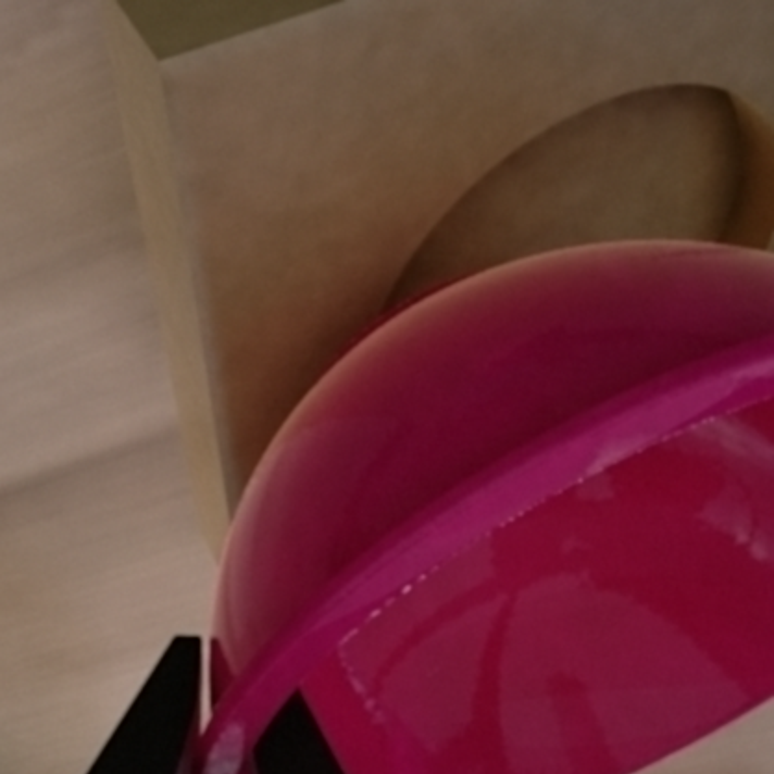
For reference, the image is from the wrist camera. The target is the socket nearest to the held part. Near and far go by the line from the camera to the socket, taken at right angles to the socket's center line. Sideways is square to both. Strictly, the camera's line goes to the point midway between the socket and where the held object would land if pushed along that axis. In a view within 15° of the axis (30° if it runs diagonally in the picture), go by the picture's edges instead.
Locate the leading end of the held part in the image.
(440, 398)
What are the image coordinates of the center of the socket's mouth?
(571, 309)
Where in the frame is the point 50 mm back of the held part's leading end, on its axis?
(607, 660)
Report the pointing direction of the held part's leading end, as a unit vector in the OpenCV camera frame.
[-0.32, -0.79, 0.52]
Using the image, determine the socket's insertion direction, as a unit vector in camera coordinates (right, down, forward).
[-0.34, -0.74, 0.58]
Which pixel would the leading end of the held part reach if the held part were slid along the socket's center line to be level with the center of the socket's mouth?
(428, 381)
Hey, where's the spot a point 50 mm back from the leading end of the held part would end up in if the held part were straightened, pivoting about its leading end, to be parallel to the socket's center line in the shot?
(622, 642)
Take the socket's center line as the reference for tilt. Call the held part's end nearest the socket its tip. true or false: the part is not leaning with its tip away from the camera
true
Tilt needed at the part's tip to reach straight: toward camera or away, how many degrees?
Away, 3°
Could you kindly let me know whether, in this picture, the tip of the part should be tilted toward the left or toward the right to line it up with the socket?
The tip should be tilted toward the left.
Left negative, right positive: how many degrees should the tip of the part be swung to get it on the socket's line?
-3°
